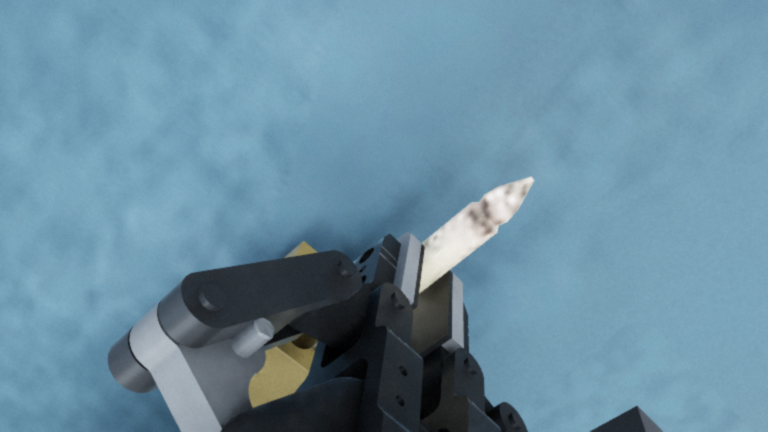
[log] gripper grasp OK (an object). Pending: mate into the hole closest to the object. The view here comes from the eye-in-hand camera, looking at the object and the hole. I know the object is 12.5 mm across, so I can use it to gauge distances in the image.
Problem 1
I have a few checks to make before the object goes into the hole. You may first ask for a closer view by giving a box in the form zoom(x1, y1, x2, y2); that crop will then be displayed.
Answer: zoom(230, 300, 350, 420)
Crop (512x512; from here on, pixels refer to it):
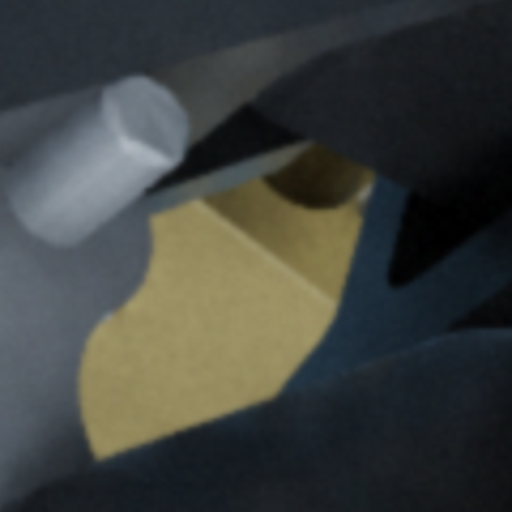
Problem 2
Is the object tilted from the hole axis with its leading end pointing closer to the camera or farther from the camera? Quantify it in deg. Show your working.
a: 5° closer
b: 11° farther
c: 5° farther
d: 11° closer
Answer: If it were straight, the object would be seen about 47° from end-on
It's seen about 58° from end-on
Its tail end leans 58 - 47 = 11° farther from the camera, so its leading end points closer to the camera
Final answer: d
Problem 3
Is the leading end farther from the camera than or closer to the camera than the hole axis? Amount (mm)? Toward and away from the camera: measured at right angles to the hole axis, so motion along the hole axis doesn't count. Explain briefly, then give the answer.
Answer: Leading end at (377, 215), hole at (301, 136)
Gap along the axis ≈ 1.8 mm
Pushed straight in, it lands at (364, 224)
Its miss has a component of 0.8 px farther from the camera
Scale that way ≈ 8.33 px/mm
Offset = 0.8 / 8.33 = 0.1 mm
Final answer: farther, 0.1 mm
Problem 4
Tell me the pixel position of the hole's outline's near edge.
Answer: (254, 170)
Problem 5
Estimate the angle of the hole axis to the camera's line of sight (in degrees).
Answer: 47°
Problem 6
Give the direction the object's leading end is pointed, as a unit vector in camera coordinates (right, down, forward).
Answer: [-0.71, 0.61, 0.34]
